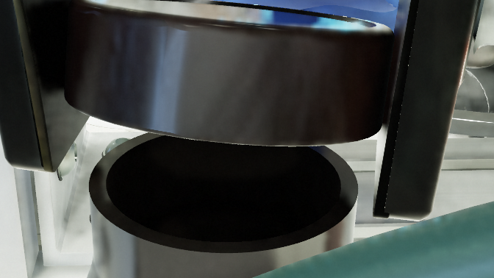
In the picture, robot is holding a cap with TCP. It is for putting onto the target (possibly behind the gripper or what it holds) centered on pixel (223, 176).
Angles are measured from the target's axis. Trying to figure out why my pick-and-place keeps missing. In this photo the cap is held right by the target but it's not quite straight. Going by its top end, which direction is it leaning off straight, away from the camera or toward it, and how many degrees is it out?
Away from the camera, 13°
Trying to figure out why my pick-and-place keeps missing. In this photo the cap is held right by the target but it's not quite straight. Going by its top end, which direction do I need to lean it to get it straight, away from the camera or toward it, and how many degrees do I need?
Toward the camera, 13°
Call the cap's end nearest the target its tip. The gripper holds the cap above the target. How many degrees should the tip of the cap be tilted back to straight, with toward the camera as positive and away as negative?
-13°
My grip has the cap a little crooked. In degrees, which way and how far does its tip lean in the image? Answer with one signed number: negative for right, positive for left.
5°
